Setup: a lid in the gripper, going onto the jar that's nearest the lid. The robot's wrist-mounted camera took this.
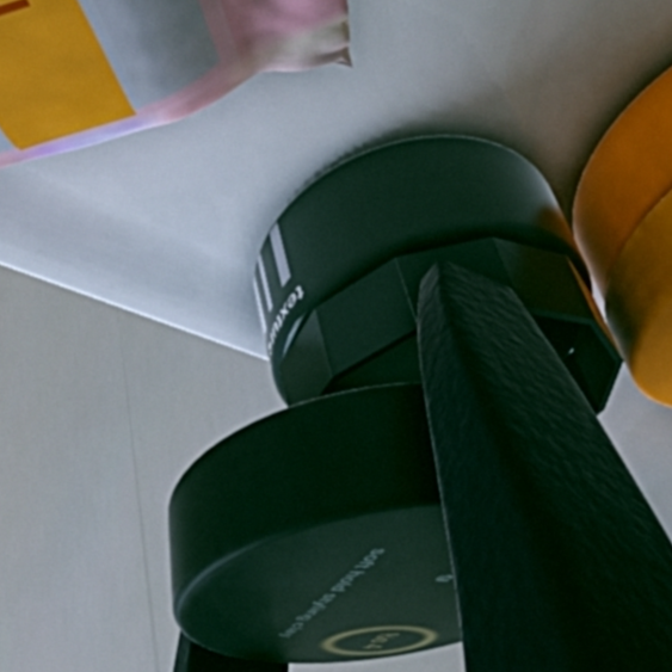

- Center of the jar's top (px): [457, 421]
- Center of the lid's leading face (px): [374, 497]
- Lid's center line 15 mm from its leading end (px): [388, 574]
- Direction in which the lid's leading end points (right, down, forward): [-0.14, -0.87, 0.48]
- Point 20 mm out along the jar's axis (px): [487, 509]
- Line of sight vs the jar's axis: 60°
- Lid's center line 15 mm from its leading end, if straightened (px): [394, 572]
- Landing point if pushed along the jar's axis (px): [355, 425]
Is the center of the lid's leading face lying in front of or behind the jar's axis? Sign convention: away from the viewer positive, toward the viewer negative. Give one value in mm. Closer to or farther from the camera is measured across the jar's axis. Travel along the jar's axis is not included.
-9.8
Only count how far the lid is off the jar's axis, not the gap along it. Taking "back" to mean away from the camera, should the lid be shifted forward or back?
back
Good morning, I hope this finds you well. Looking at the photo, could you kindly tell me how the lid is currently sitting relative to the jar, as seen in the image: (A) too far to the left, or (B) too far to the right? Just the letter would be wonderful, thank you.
A
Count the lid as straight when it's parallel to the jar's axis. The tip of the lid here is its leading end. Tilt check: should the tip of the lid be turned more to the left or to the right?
left
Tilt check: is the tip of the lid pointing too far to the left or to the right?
right
